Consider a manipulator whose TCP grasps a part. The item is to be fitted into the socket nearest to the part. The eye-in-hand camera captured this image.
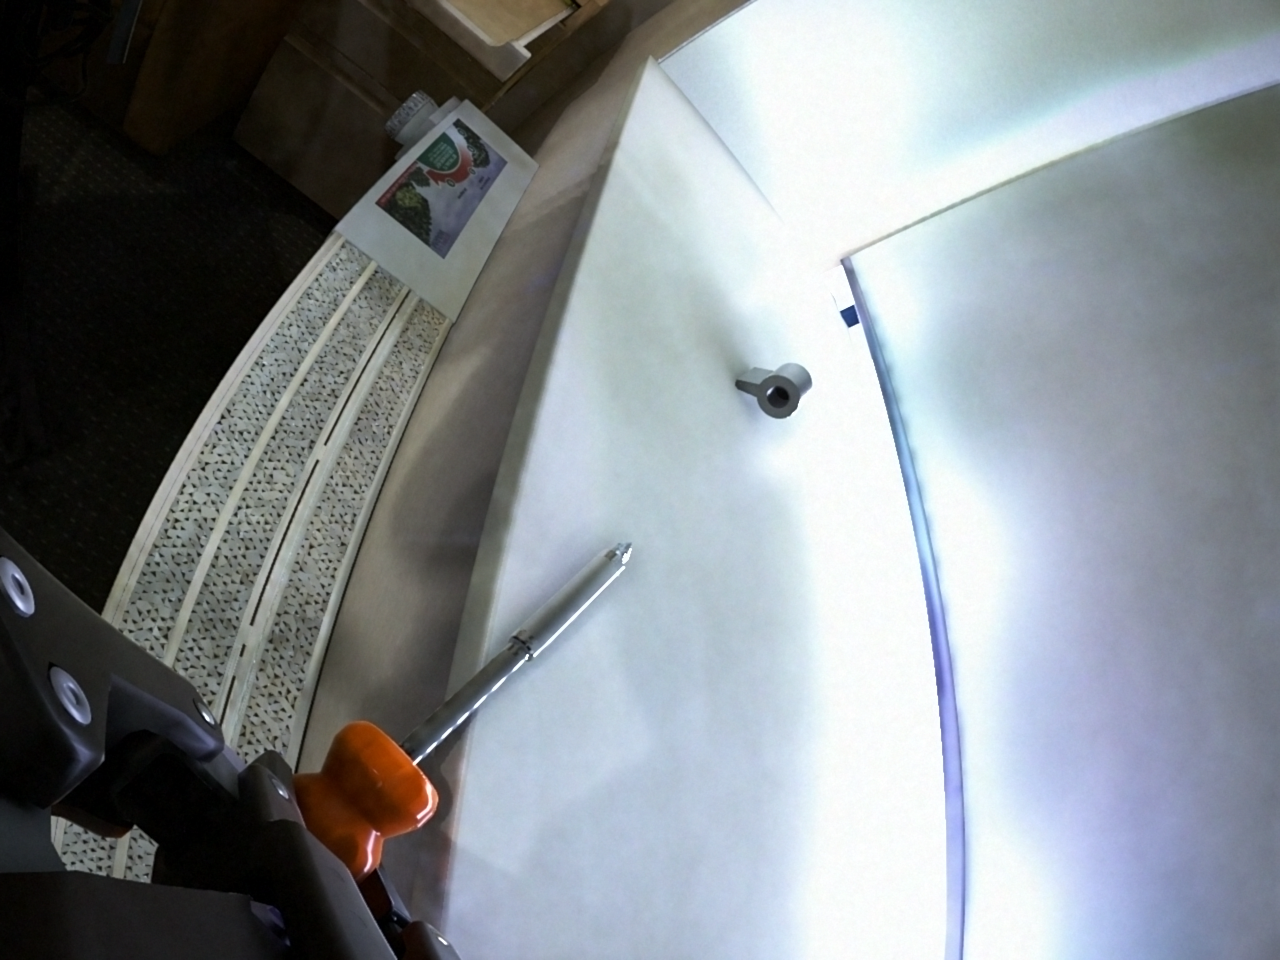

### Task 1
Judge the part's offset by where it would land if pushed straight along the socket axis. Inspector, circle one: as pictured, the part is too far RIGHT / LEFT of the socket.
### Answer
Left
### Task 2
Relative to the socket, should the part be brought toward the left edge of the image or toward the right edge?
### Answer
It should be brought toward the right edge.
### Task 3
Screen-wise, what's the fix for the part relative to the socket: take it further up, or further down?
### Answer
Take it further up on the screen.
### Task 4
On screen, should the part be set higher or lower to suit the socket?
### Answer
higher
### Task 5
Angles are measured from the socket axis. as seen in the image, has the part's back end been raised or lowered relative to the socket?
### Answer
it's been lowered.
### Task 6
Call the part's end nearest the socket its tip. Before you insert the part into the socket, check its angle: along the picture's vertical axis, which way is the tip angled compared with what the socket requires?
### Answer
Up
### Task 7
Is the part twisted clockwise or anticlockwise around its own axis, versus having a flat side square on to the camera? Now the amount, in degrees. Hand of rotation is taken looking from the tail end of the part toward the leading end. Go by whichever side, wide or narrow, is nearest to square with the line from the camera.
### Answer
28.8° anticlockwise
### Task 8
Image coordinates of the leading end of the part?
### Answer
(630, 542)
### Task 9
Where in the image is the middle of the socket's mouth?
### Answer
(778, 397)
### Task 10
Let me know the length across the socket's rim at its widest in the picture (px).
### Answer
23
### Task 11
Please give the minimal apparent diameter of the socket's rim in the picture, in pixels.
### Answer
21
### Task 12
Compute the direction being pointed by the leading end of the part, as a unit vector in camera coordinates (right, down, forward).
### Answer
[0.51, -0.44, 0.74]
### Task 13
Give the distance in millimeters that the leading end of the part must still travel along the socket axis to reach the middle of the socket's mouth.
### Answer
182 mm
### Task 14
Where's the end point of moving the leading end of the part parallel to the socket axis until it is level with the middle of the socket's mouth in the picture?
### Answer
(770, 405)
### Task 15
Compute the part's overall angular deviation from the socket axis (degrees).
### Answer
6.7
